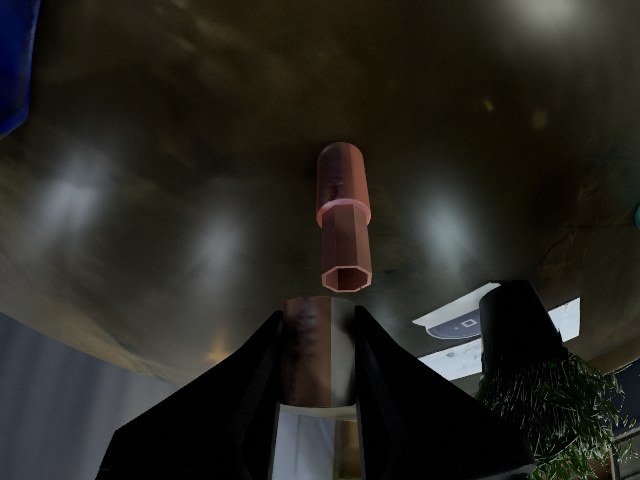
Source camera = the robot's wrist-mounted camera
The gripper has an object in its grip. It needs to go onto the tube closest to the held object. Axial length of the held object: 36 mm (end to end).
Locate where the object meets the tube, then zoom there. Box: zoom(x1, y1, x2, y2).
zoom(200, 240, 410, 450)
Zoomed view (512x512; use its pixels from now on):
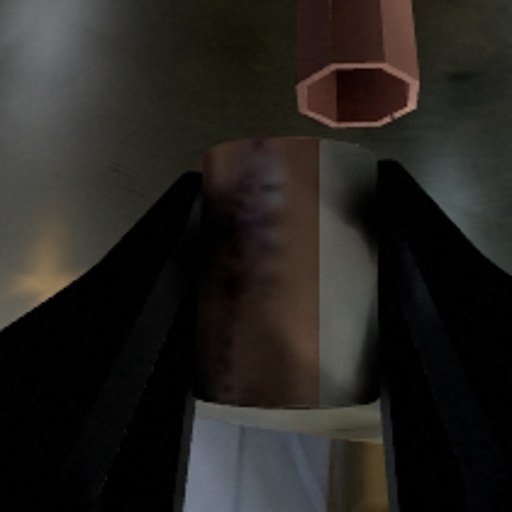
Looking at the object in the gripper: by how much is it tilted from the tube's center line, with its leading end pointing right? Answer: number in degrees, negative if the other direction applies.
1
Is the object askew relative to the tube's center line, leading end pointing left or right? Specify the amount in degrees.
1° right
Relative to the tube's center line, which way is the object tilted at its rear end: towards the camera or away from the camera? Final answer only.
Away
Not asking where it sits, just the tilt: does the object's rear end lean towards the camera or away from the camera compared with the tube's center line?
Away
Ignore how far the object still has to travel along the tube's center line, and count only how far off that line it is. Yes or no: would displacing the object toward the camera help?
No
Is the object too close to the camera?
Yes.
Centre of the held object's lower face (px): (290, 157)
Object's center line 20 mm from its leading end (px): (287, 292)
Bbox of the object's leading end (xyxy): [202, 135, 377, 174]
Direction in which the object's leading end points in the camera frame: [0.01, -0.91, 0.41]
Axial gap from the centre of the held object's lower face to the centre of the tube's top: 0.0128 m
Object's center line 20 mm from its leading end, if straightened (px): (288, 286)
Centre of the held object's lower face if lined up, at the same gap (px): (361, 168)
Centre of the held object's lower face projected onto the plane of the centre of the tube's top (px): (290, 84)
